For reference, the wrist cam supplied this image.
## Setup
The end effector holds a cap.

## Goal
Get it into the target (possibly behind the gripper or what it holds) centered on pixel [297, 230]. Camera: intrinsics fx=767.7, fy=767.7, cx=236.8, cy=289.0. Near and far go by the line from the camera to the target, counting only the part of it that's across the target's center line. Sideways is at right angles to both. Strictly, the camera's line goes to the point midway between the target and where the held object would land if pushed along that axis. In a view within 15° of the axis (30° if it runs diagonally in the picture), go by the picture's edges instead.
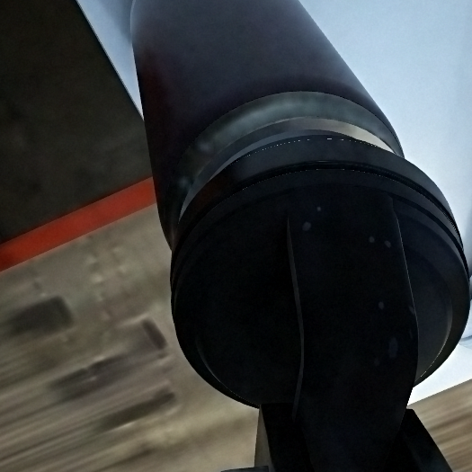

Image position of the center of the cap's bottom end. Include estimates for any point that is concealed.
[310, 242]

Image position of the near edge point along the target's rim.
[258, 140]

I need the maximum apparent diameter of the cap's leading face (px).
249

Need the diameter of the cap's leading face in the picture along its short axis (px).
192

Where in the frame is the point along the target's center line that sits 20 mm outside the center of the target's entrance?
[311, 266]

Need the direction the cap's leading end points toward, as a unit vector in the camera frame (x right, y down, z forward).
[-0.01, -0.67, 0.74]

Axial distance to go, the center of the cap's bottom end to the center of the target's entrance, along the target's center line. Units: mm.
27.4 mm

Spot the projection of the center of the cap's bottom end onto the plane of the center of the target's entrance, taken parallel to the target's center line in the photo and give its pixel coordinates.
[289, 194]

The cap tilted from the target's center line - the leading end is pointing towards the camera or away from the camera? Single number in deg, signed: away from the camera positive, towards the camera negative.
-2

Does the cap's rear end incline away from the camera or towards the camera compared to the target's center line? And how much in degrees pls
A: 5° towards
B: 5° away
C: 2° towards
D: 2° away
D

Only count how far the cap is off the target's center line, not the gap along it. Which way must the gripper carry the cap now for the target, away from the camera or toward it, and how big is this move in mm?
Away from the camera, 13.8 mm.

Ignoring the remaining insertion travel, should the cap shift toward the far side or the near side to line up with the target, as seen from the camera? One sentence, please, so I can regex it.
It should shift toward the far side.

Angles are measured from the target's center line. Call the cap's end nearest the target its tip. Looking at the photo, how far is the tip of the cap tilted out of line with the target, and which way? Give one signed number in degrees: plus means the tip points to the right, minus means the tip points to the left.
10°

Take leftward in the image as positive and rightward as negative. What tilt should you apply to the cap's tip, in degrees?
10°
